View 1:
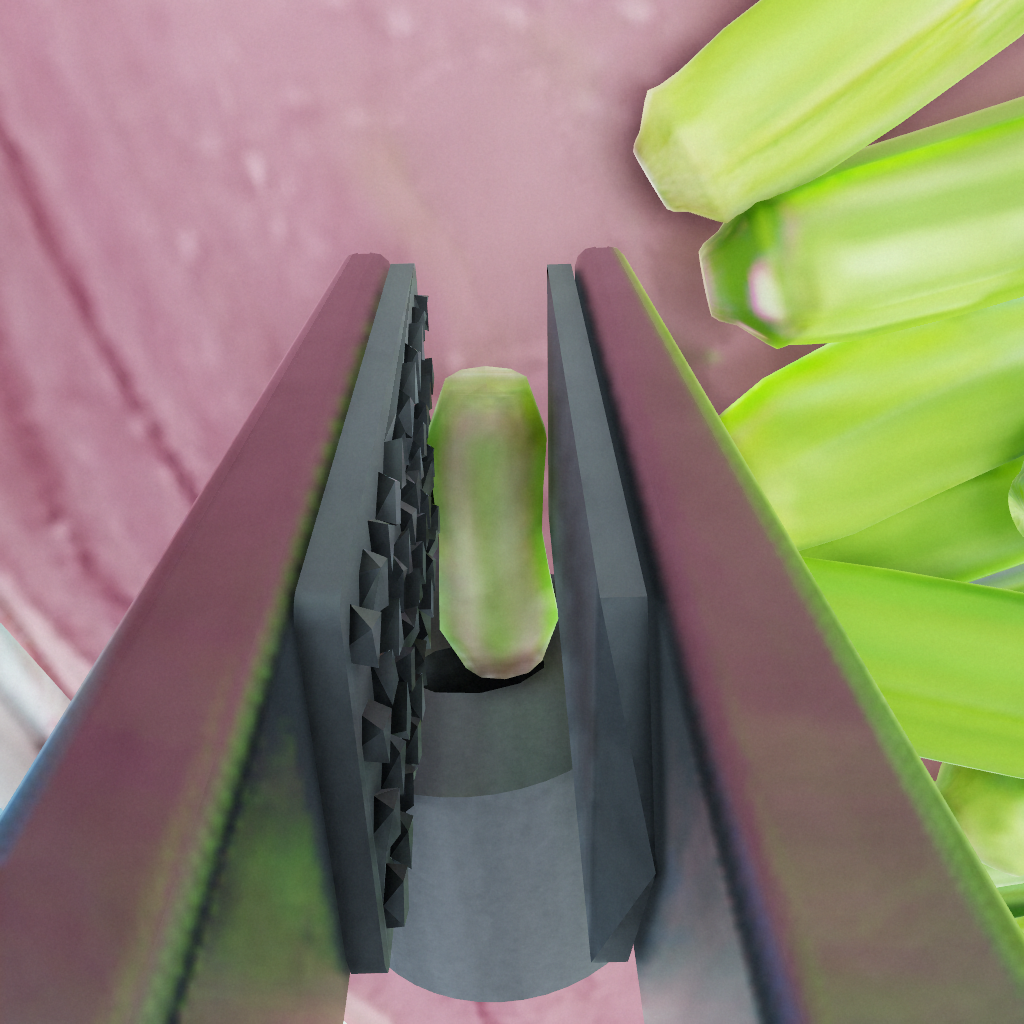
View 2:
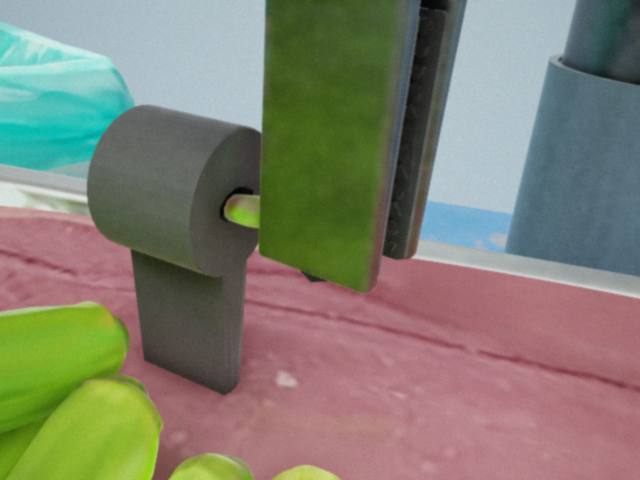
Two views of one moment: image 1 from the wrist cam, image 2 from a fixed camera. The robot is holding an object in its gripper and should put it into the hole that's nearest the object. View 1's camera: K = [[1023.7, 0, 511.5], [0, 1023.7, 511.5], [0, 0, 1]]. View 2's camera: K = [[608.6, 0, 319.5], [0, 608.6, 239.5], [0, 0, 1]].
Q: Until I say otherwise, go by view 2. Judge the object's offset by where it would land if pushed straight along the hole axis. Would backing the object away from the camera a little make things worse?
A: No
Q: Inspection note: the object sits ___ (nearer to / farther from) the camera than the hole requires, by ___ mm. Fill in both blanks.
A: Nearer to, 3 mm
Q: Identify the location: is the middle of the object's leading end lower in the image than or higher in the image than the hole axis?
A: Lower
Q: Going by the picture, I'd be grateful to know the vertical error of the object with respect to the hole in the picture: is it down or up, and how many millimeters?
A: Down, 1 mm
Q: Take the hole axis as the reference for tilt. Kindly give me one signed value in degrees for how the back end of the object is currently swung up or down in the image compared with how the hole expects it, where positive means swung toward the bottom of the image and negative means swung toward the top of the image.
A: -5°
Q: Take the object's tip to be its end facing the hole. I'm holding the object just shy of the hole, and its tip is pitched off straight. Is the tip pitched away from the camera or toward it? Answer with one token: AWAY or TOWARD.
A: AWAY
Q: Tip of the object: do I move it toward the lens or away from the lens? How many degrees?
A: Toward the lens, 3°
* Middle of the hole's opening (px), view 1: (476, 666)
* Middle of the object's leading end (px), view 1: (503, 657)
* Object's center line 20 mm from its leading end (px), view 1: (483, 497)
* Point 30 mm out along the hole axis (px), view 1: (438, 399)
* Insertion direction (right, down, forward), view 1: [0.09, 0.85, 0.51]
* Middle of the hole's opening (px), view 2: (237, 203)
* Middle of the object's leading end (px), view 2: (234, 207)
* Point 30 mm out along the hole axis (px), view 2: (353, 236)
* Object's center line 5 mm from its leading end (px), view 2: (252, 210)
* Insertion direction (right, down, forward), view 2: [-0.89, -0.26, 0.38]
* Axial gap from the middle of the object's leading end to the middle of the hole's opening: 1 mm
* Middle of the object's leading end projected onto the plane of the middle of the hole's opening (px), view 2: (230, 205)
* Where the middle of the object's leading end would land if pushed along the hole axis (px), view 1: (504, 666)
